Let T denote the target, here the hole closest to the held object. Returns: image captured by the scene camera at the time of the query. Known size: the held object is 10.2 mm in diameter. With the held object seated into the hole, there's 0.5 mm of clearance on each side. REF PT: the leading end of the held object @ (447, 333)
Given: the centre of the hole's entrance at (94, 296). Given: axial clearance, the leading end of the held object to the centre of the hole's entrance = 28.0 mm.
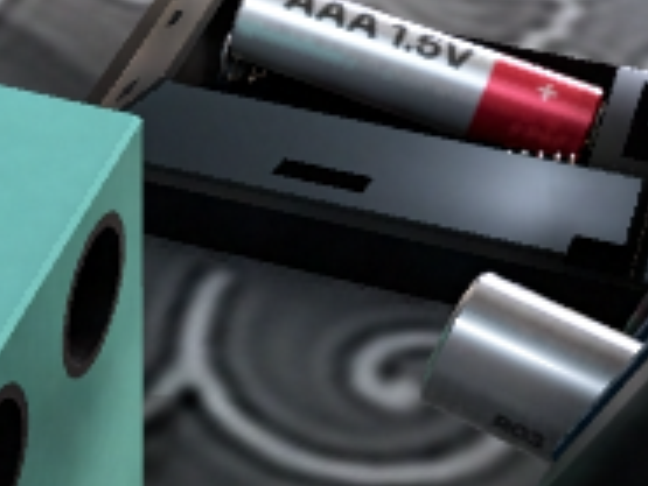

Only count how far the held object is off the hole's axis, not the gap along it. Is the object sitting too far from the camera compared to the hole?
No
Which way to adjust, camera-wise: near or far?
Far.
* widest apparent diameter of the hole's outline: 142 px
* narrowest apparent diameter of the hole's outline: 41 px
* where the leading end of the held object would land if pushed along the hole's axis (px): (88, 246)
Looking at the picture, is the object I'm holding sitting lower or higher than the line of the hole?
higher
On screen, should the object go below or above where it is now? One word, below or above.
below
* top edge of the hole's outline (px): (111, 225)
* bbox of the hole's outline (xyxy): [67, 225, 120, 364]
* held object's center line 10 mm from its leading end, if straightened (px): (585, 367)
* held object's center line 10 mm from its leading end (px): (574, 394)
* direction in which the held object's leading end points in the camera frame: [-0.86, -0.47, 0.22]
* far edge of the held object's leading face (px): (453, 336)
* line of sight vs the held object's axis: 84°
